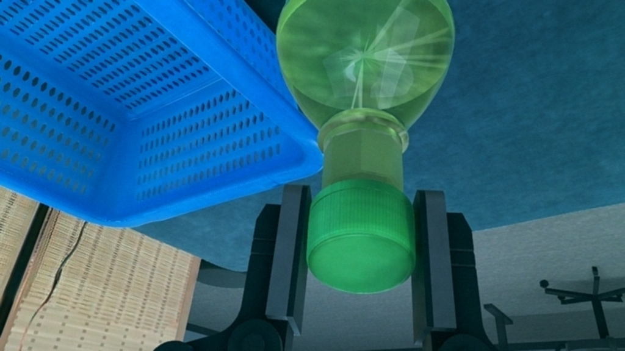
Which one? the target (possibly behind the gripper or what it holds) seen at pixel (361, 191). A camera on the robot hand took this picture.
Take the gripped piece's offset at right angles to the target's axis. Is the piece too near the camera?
Yes
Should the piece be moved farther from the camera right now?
Yes
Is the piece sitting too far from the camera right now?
No
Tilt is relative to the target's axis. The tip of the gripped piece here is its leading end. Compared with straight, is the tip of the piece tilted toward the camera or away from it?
The tip is tilted 15° away from the camera.
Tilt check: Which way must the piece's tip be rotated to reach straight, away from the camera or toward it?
The tip must be rotated 15° toward the camera.
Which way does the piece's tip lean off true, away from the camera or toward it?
Away
